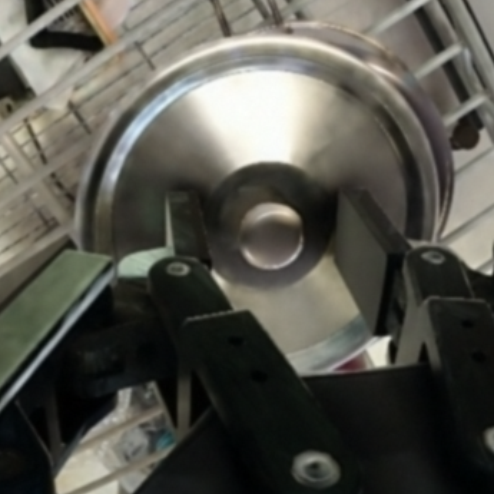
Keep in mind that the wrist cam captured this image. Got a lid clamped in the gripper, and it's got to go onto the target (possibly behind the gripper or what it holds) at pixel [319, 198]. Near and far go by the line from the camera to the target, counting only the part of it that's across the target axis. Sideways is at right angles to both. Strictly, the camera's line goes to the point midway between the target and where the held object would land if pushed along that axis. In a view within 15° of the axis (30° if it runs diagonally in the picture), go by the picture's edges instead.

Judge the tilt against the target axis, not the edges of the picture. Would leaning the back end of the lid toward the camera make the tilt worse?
Yes

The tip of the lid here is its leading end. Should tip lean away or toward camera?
toward

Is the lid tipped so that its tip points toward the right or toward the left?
Its tip points toward the left.

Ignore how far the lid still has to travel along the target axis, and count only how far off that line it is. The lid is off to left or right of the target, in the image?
Left

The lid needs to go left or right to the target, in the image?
Right
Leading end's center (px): [263, 222]
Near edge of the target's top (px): [250, 70]
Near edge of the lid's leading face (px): [183, 84]
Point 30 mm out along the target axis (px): [346, 238]
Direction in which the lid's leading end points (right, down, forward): [0.01, -0.27, 0.96]
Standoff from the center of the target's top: 13.0 mm
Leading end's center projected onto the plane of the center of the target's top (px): [257, 206]
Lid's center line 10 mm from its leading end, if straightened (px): [269, 237]
